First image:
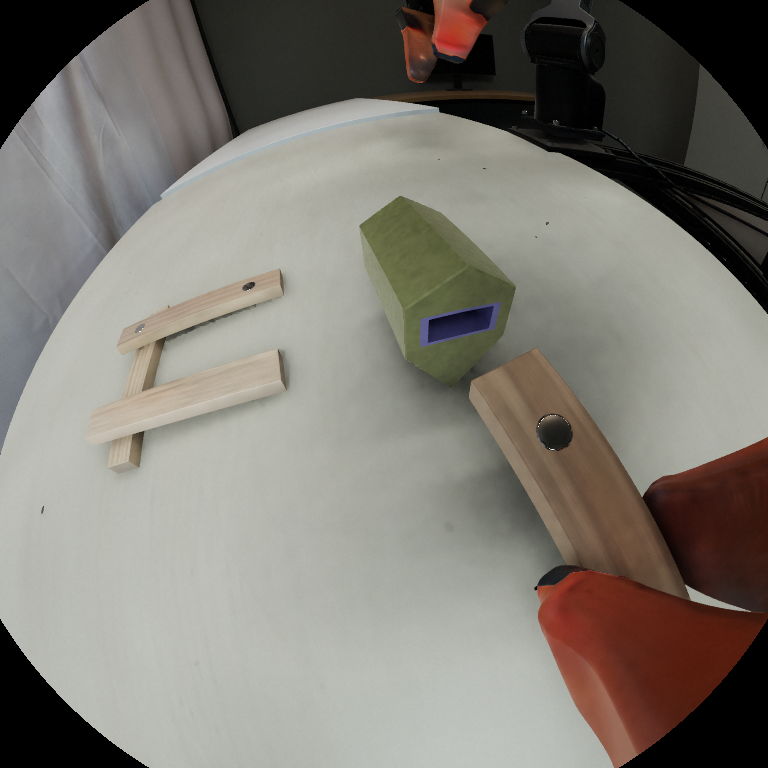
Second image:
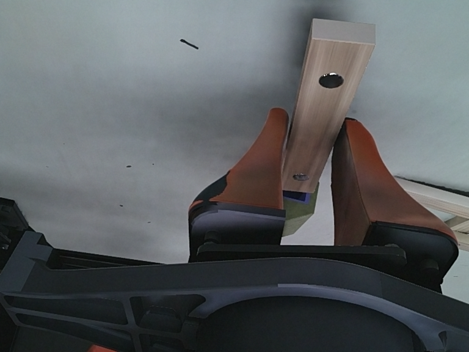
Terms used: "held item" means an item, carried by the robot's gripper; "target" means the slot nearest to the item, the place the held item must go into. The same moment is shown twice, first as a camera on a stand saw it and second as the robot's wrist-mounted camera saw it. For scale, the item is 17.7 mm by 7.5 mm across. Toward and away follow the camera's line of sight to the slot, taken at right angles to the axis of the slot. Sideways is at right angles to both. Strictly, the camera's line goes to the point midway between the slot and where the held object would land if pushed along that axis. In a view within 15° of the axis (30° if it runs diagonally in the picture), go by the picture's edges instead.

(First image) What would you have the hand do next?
Swing the item's rear end 5 degrees left and 5 degrees towards the camera, pivoting on its leading end. Twist it 6 degrees clockwise, as seen from its rear end. Shift the item 2 mm left and 4 mm away from the camera. Then slide it straight in.
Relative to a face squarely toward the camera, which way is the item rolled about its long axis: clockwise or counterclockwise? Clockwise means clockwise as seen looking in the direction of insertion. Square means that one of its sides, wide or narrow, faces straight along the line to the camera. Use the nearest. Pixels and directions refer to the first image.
Clockwise
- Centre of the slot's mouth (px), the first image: (461, 323)
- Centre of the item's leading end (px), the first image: (502, 371)
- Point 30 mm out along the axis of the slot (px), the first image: (517, 418)
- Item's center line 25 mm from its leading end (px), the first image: (569, 468)
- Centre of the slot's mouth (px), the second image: (289, 190)
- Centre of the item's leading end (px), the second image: (296, 185)
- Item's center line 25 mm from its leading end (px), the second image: (302, 163)
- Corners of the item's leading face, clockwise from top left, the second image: (279, 176), (314, 180), (313, 193), (278, 189)
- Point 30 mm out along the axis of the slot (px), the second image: (303, 170)
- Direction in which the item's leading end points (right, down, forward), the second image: [0.01, 0.41, 0.91]
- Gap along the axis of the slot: 20 mm
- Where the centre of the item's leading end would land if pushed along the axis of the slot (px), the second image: (287, 197)
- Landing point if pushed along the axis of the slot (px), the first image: (463, 311)
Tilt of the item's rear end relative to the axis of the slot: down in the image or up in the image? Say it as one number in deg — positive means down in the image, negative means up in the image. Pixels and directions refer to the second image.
-4
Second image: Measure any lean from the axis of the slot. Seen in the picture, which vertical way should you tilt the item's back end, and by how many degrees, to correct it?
Down, 4°
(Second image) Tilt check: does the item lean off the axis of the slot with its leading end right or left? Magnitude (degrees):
6 degrees right
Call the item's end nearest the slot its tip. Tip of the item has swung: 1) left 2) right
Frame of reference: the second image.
2
